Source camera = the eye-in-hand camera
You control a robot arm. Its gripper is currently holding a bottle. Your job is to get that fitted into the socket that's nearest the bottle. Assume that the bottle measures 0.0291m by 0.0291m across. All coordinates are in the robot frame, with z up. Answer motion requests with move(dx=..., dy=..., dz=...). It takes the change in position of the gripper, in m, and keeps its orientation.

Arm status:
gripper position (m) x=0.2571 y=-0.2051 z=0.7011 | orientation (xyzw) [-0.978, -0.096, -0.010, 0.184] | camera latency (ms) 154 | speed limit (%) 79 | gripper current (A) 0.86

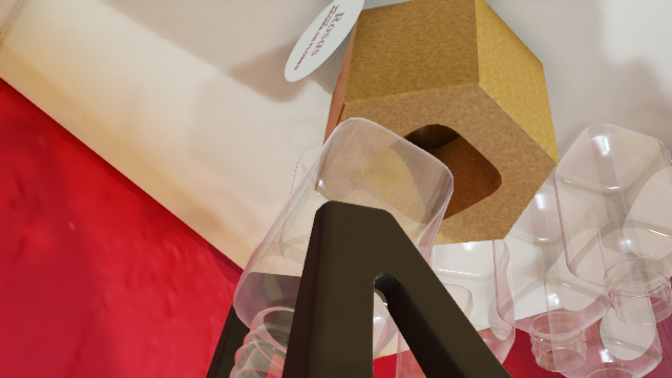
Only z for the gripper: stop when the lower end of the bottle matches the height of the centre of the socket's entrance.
move(dx=0.0000, dy=0.0000, dz=-0.0191)
